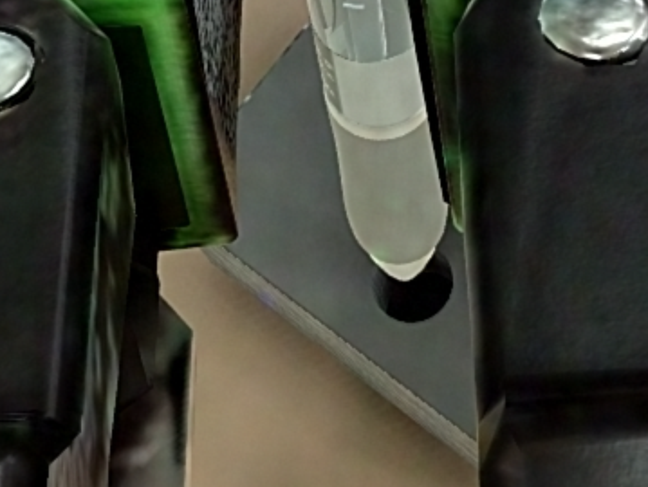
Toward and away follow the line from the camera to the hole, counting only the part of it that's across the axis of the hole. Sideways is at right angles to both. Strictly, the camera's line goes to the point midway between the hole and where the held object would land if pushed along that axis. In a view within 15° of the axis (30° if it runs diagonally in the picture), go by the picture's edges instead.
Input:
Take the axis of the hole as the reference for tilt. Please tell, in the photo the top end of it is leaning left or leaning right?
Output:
right
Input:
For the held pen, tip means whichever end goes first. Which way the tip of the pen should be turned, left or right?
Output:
It should be turned to the right.
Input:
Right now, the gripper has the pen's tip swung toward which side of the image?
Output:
Left
